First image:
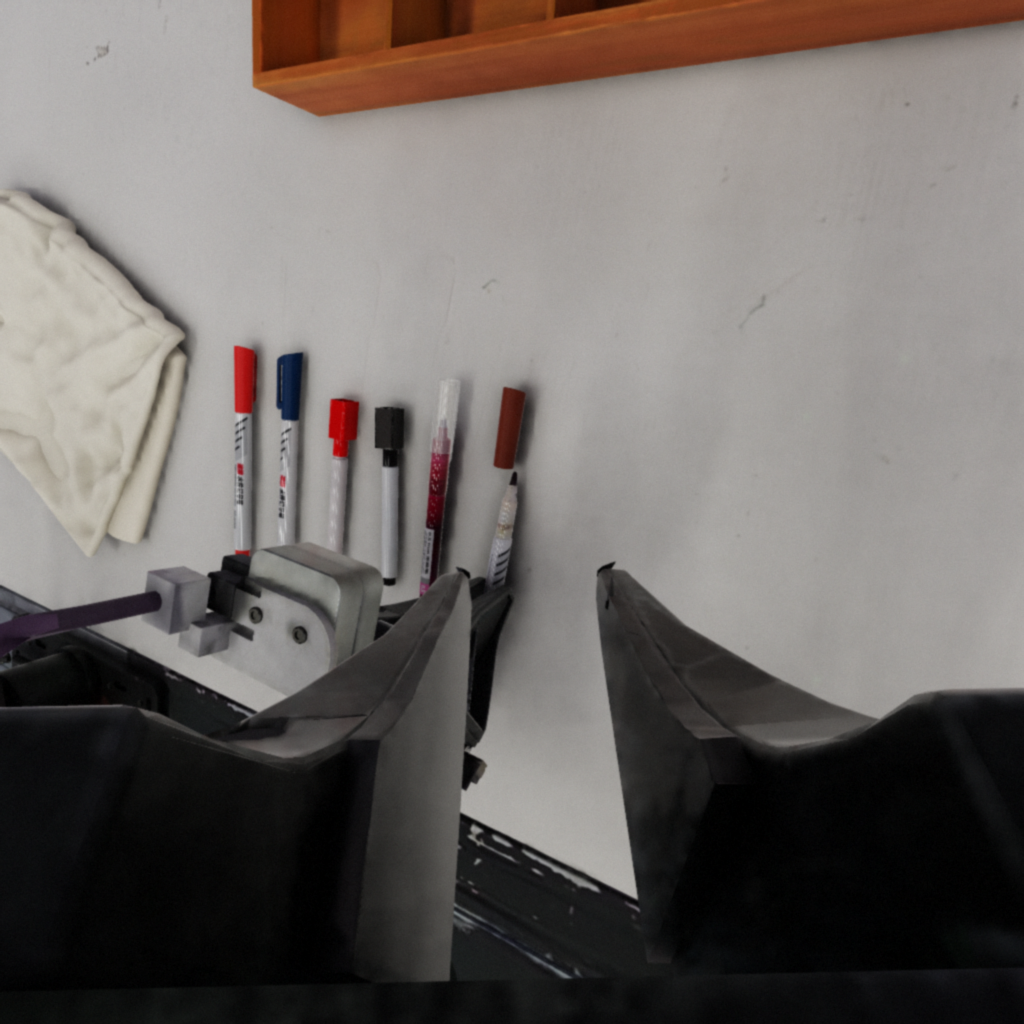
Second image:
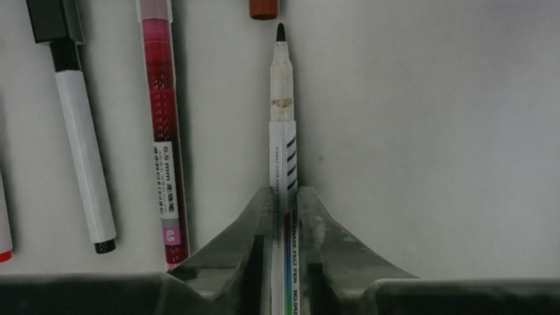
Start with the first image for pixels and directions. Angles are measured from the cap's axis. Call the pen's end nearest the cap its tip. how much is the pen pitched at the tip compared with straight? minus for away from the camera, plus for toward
-4°
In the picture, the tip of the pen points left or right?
right
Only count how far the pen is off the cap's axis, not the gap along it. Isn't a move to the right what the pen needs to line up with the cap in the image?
No
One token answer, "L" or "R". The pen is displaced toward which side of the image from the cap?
R
